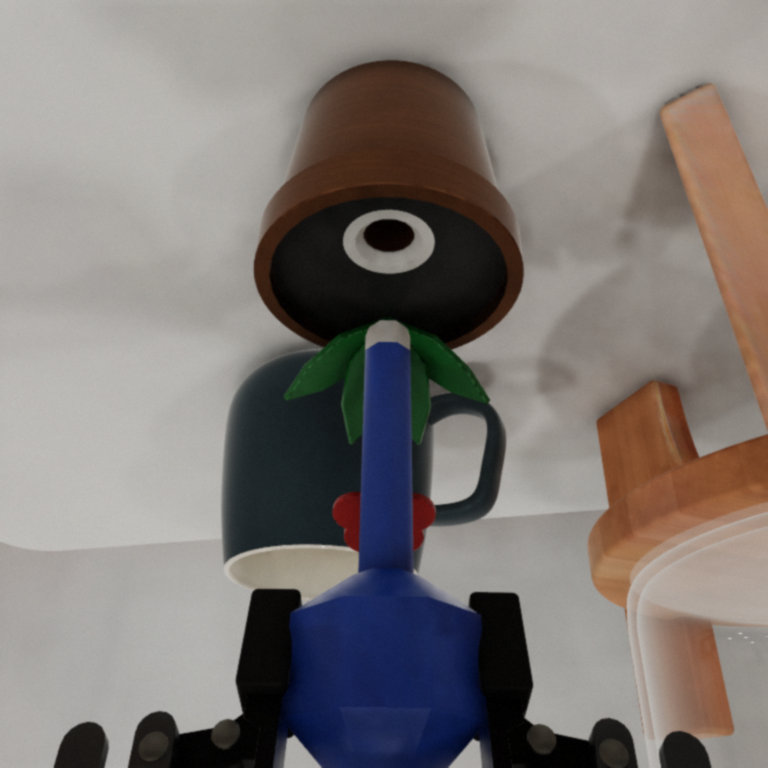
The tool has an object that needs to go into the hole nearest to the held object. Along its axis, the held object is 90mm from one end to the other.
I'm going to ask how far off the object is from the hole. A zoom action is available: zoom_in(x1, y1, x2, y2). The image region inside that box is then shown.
zoom_in(220, 150, 540, 470)
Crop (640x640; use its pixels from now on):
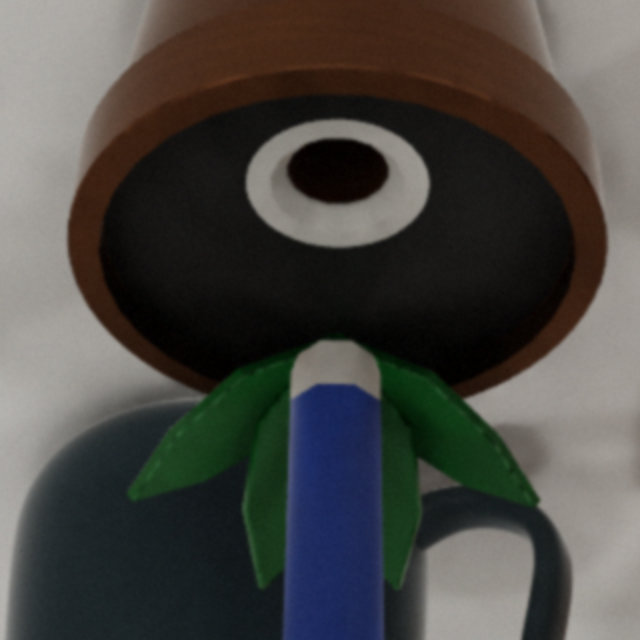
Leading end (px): (335, 362)
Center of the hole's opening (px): (337, 186)
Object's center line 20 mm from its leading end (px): (334, 509)
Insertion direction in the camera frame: [0.02, -0.85, 0.52]
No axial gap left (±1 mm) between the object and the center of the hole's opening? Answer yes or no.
No
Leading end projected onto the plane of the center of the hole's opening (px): (338, 215)
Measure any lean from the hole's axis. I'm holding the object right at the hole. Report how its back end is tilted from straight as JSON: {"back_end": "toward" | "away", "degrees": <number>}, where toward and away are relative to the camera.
{"back_end": "toward", "degrees": 3}
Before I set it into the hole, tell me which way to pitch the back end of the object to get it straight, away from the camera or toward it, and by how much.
Away from the camera by 3°
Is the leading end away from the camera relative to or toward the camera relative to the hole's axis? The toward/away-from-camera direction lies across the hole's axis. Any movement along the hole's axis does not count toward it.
Away
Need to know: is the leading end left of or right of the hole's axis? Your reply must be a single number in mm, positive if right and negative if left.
0.2
